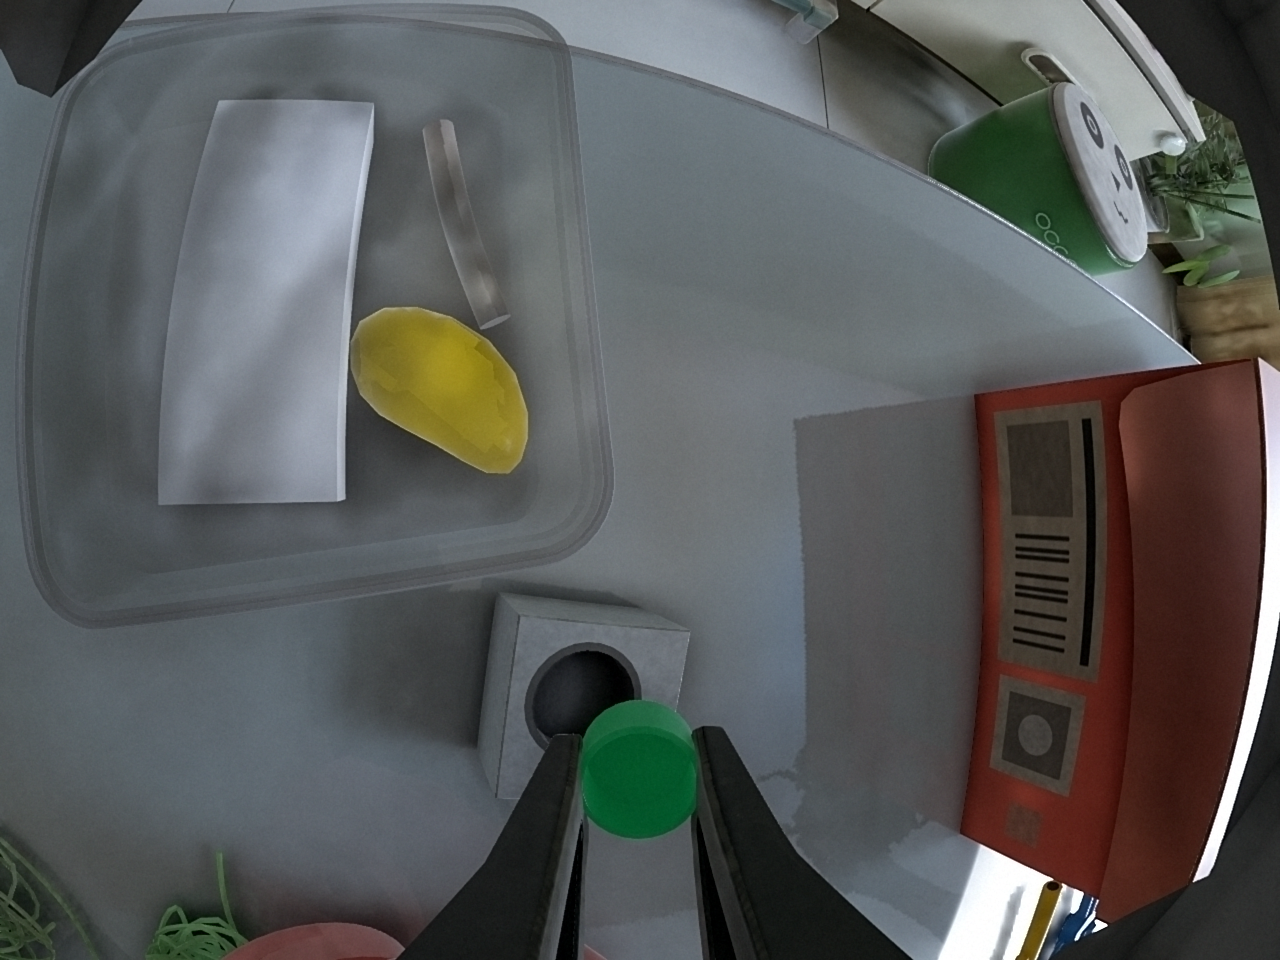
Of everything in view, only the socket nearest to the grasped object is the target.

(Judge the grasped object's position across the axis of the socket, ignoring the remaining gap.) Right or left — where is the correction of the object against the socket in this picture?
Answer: Left
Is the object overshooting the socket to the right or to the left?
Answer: right
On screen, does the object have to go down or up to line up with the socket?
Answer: Up
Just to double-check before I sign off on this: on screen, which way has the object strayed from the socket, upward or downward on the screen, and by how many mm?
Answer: Downward, 2 mm
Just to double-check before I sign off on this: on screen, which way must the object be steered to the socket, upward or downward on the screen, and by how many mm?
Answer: Upward, 2 mm
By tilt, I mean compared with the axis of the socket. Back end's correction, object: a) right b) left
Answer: a
